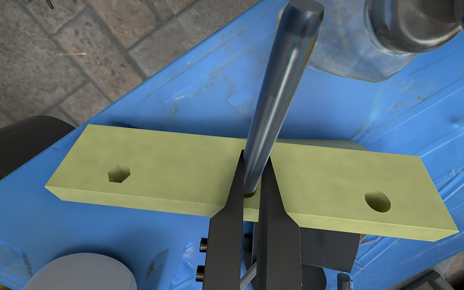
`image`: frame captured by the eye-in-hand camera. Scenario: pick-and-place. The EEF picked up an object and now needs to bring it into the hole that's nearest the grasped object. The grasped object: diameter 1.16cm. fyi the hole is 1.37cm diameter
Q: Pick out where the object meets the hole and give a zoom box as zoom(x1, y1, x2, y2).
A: zoom(200, 110, 300, 210)
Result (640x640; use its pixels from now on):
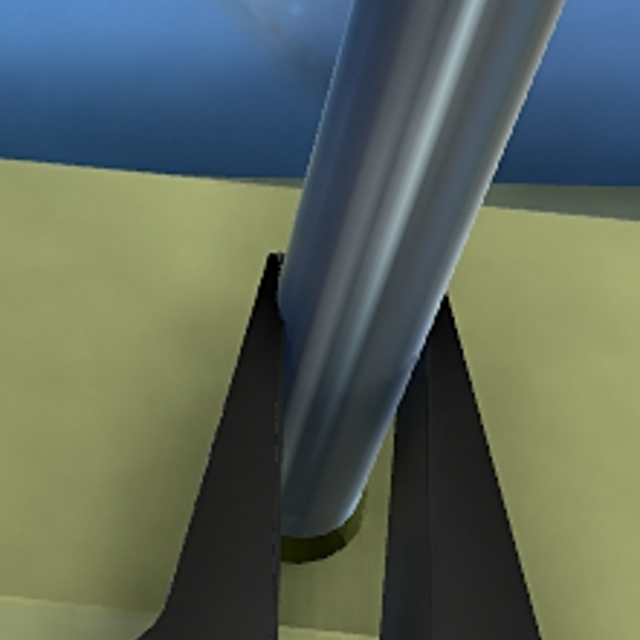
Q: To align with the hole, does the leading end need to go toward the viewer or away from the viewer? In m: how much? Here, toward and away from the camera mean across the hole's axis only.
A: away, 0.0005 m
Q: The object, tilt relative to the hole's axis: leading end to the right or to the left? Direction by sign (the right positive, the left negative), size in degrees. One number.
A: -5
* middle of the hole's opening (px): (291, 492)
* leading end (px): (296, 476)
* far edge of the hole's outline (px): (302, 425)
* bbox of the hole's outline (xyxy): [214, 424, 368, 564]
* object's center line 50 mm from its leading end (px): (431, 74)
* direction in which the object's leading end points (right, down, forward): [-0.11, 0.62, 0.78]
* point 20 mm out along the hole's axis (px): (311, 369)
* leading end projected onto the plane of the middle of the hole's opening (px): (292, 497)
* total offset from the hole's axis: 0.0005 m
